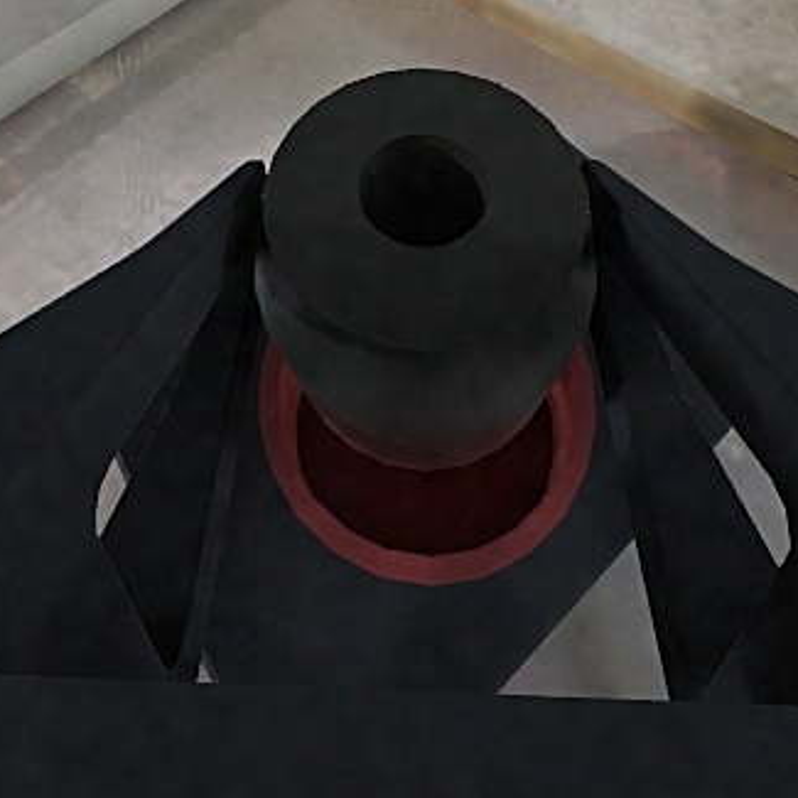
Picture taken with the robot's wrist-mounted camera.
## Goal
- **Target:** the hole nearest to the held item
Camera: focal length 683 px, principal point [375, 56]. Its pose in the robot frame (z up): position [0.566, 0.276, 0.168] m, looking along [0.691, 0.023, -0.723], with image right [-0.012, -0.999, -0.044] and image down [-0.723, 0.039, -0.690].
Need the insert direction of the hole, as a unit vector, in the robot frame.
[0.00, 0.00, -1.00]

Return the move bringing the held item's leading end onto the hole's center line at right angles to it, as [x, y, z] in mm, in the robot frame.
[-9.1, 0.1, 0.0]

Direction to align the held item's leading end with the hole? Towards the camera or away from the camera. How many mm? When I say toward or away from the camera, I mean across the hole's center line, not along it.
Towards, 9.1 mm

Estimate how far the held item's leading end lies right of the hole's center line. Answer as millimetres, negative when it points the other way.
-0.6

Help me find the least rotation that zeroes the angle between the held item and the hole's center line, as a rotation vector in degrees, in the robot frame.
[0, 0, 0]

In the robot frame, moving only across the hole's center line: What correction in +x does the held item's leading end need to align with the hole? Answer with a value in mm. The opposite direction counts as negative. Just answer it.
-9.1

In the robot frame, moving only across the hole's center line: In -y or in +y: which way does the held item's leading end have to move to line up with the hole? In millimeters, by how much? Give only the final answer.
+y, 0.1 mm
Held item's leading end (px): [421, 323]
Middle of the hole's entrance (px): [424, 376]
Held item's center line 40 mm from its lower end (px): [422, 209]
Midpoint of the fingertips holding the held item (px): [421, 188]
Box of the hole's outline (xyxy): [278, 242, 574, 556]
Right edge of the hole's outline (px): [573, 384]
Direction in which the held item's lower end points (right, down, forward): [0.05, 0.69, 0.72]
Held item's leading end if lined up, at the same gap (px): [424, 374]
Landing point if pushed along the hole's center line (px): [421, 325]
